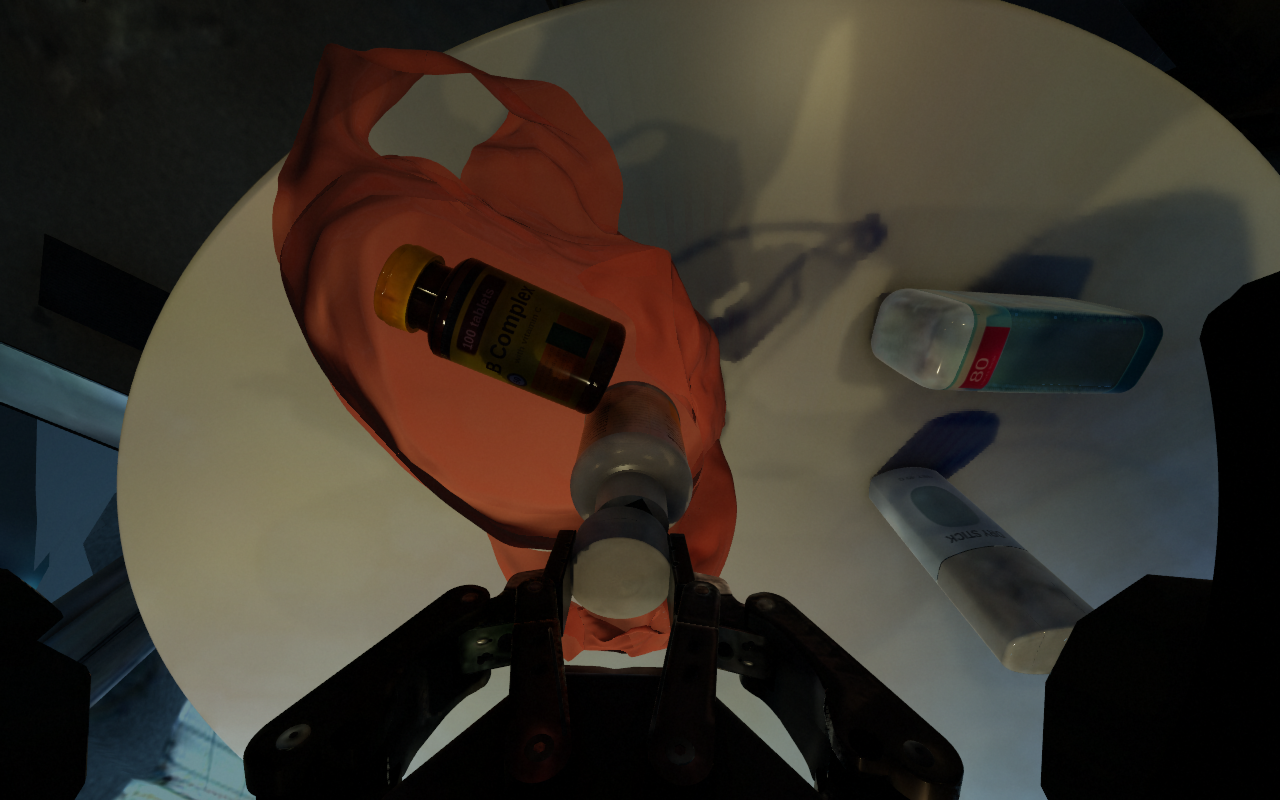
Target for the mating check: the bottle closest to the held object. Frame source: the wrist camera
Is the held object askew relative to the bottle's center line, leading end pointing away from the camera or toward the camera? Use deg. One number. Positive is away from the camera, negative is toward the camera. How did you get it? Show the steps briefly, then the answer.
Leading end at (621, 545)
10 mm back along its center line: (620, 562)
If it were straight, that would be at (621, 563)
The difference has a component of 0.8 px toward the camera
At about 1.95 px/mm, that's 0.8 / 1.95 = 0.4 mm
Its back end leans asin(0.4 / 10) = 2° that way, so its leading end points away from the camera
Answer: +2

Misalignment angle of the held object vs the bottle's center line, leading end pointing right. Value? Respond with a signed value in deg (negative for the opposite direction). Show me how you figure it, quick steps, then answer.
Leading end at (621, 545)
10 mm back along its center line: (620, 562)
If it were straight, that would be at (621, 563)
The difference has a component of 0.4 px left
At about 2.57 px/mm, that's 0.4 / 2.57 = 0.2 mm
Its back end leans asin(0.2 / 10) = 1° that way, so its leading end points right
Answer: +1

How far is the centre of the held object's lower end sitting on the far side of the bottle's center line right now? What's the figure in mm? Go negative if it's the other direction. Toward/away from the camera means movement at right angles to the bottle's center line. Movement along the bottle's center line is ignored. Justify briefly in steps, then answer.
Leading end at (621, 545), bottle at (631, 526)
Gap along the axis ≈ 2.7 mm
Pushed straight on, it lands at (622, 540)
Its miss has a component of 14.1 px away from the camera
Scale that way ≈ 1.91 px/mm
Offset = 14.1 / 1.91 = 7.4 mm
Answer: +7.4

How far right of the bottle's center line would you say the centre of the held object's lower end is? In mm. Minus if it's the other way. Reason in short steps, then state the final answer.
Leading end at (621, 545), bottle at (631, 526)
Gap along the axis ≈ 2.7 mm
Pushed straight on, it lands at (622, 540)
Its miss has a component of 8.6 px left
Scale that way ≈ 2.43 px/mm
Offset = 8.6 / 2.43 = 3.5 mm
Answer: -3.5

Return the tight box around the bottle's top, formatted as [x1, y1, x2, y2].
[592, 495, 668, 555]

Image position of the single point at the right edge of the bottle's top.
(669, 527)

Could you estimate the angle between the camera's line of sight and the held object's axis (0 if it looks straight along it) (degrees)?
40°

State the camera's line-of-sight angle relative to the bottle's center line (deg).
40°

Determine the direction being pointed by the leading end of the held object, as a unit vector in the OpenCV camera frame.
[0.00, -0.37, 0.93]

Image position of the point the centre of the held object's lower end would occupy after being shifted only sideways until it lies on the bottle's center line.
(630, 531)
